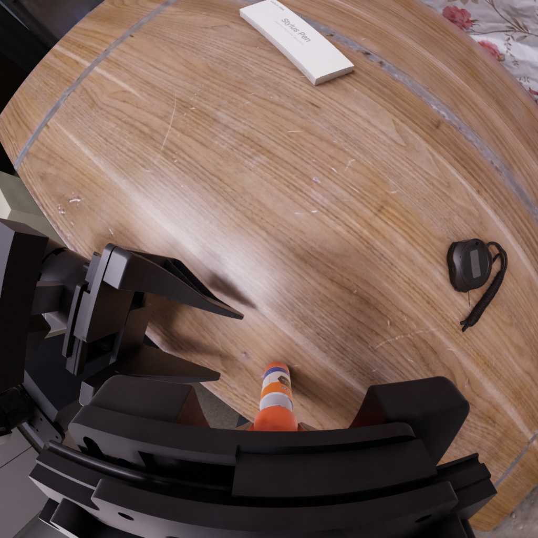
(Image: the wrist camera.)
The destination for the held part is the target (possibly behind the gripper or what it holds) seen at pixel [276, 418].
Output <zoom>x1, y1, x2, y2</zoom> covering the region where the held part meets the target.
<zoom>210, 350, 310, 450</zoom>
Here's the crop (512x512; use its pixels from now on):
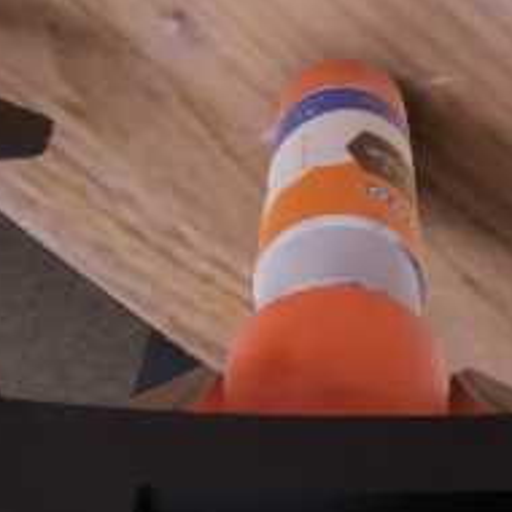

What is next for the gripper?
Shift the held part 11 mm away from the camera. Then push it straight on.
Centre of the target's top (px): (338, 351)
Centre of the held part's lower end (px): (334, 375)
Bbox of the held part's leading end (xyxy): [225, 284, 443, 460]
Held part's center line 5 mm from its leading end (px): (334, 395)
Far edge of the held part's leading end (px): (332, 460)
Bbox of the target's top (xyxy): [252, 279, 424, 419]
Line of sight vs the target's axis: 31 degrees
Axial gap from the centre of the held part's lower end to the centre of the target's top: 24 mm
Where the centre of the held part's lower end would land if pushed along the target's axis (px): (336, 287)
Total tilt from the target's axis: 1 degree
